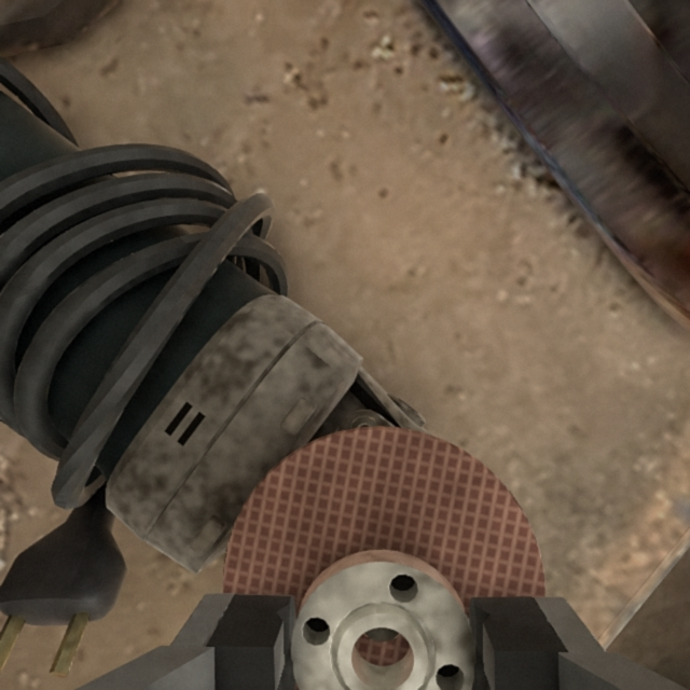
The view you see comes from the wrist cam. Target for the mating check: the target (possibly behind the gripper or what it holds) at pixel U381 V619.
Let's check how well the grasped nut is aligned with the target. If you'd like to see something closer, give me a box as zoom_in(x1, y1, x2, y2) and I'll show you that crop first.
zoom_in(200, 400, 490, 690)
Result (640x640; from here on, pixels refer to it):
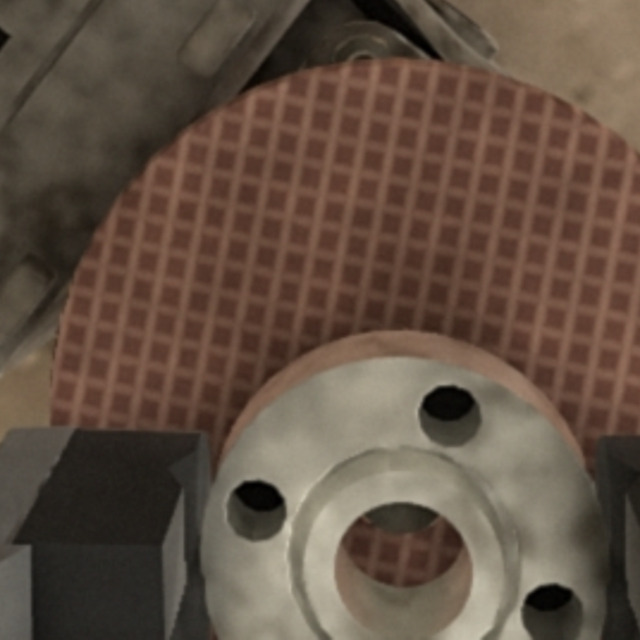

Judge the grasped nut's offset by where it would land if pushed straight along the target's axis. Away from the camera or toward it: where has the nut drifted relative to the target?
Away from it

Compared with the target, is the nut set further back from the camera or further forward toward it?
Further back

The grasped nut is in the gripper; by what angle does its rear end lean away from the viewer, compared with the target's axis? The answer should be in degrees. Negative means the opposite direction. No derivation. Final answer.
0
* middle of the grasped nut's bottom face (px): (402, 522)
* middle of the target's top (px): (400, 485)
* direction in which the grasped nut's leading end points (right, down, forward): [0.06, 0.01, 1.00]
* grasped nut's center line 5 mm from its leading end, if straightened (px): (402, 562)
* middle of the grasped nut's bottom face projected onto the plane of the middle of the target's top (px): (402, 512)
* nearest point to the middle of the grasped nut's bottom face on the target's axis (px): (400, 494)
